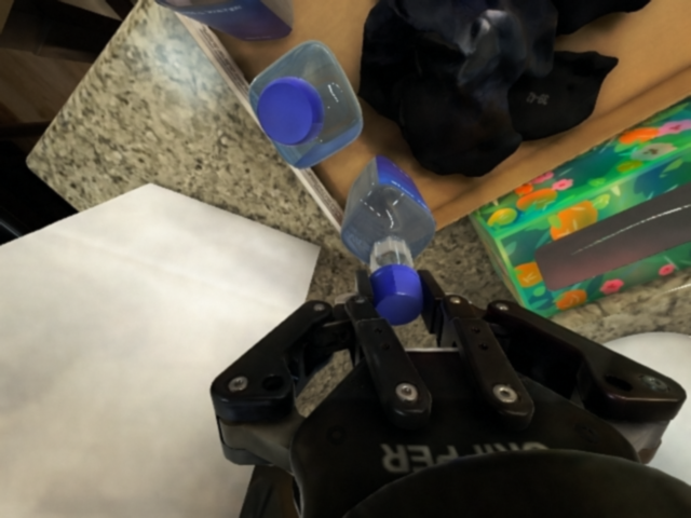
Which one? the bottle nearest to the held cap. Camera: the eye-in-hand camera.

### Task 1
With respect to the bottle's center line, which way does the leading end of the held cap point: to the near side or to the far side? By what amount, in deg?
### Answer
8.6° to the near side

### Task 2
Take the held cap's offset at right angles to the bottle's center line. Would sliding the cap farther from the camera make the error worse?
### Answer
Yes

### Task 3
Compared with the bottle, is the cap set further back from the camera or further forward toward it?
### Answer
Further back

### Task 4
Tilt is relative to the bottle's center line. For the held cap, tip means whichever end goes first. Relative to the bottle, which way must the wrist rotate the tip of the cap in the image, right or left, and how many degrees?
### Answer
Right, 4.0 degrees

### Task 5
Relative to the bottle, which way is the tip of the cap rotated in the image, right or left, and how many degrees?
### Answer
Left, 4.0 degrees

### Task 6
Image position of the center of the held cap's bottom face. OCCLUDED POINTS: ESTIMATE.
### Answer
(392, 283)

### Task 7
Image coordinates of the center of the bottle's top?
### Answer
(391, 267)

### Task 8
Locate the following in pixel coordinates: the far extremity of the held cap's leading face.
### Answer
(394, 301)

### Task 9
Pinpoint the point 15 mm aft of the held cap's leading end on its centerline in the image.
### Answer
(396, 301)

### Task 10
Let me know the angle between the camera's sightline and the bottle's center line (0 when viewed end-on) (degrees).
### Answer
32.0

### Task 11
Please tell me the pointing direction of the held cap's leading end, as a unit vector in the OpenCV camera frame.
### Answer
[-0.01, -0.62, 0.79]

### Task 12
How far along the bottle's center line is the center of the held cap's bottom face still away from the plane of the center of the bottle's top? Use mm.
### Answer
6.5 mm

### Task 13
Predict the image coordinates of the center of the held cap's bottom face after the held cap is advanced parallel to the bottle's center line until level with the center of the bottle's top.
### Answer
(392, 277)
